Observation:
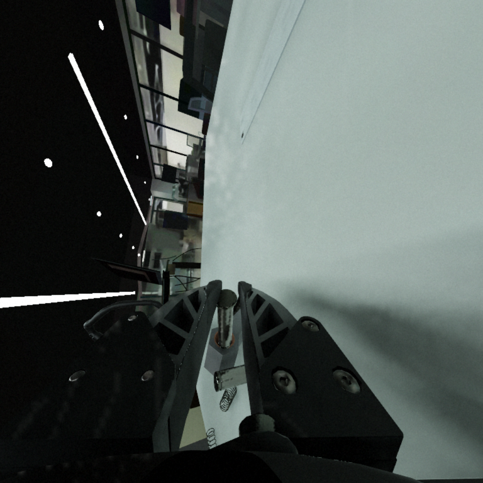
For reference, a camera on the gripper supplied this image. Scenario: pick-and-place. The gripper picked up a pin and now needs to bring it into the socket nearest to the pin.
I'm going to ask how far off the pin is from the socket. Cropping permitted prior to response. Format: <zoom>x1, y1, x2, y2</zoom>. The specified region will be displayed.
<zoom>180, 280, 280, 380</zoom>
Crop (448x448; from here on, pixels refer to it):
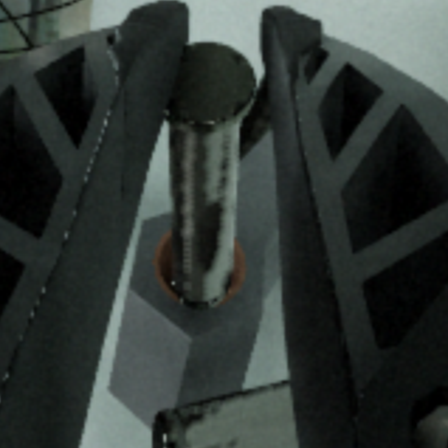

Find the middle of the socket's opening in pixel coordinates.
[200, 262]

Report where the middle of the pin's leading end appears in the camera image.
[202, 279]

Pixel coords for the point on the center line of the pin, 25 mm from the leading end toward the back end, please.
[203, 204]

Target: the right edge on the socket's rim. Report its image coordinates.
[240, 272]

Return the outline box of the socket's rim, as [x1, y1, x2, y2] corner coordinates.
[158, 225, 241, 302]

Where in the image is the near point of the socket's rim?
[191, 301]

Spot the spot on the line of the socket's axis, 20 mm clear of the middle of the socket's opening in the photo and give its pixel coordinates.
[217, 189]

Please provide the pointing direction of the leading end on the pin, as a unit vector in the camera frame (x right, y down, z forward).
[-0.06, 0.87, 0.49]

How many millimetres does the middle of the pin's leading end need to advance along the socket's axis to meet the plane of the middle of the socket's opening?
4.0 mm

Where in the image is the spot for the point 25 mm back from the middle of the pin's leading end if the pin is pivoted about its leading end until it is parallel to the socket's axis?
[224, 182]

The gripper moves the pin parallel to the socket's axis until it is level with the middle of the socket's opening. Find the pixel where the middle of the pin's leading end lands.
[199, 293]

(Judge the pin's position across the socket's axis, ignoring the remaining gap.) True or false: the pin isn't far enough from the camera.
True

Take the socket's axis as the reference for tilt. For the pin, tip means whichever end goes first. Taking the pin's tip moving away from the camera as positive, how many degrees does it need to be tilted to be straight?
-12°

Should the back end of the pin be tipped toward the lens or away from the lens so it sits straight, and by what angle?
Away from the lens, 12°

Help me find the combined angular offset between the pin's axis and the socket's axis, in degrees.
14
